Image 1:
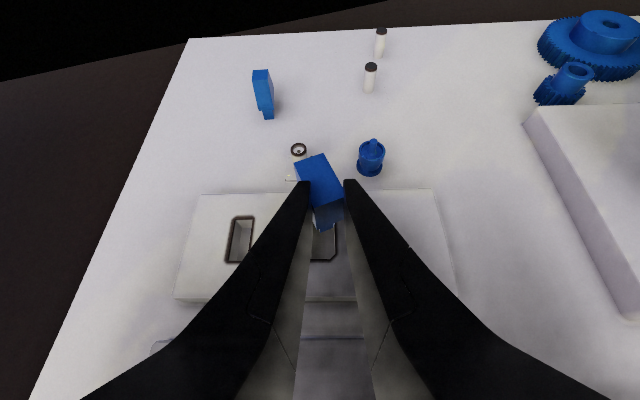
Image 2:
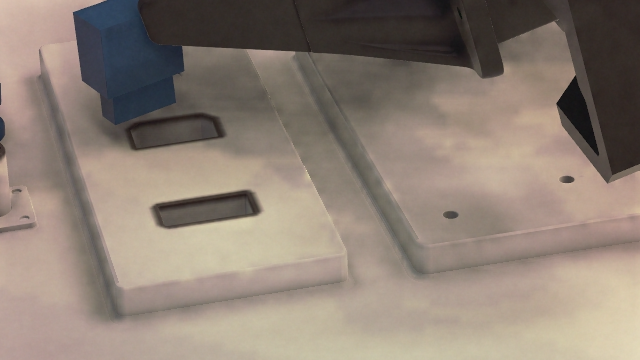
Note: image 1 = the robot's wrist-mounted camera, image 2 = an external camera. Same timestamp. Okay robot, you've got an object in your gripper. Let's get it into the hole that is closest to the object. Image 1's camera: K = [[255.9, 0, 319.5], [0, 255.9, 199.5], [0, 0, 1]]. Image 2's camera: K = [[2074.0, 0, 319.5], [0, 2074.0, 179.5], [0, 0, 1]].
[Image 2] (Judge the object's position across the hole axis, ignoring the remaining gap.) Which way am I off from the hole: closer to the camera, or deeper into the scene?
Closer to the camera.

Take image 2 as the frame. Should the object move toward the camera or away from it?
away

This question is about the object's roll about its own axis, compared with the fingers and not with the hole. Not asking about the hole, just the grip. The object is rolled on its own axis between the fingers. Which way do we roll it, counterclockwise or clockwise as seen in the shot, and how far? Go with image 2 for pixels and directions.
Clockwise, 21.5°

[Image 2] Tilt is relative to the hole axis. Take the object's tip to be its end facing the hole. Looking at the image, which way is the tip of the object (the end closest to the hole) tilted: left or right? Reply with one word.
right

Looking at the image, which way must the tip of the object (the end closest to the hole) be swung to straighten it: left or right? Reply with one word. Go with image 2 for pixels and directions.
left

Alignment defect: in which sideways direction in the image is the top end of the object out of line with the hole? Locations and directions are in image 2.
Left

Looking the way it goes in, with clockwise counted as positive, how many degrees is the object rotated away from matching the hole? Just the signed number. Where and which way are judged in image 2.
-21.8

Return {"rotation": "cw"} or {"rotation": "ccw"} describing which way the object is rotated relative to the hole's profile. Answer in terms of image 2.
{"rotation": "ccw"}

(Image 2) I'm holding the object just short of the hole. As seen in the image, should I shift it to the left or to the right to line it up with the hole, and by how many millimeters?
To the right, 8.2 mm

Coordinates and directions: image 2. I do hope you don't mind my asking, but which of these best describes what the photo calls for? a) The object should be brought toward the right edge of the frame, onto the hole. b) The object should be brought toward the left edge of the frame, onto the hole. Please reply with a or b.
a
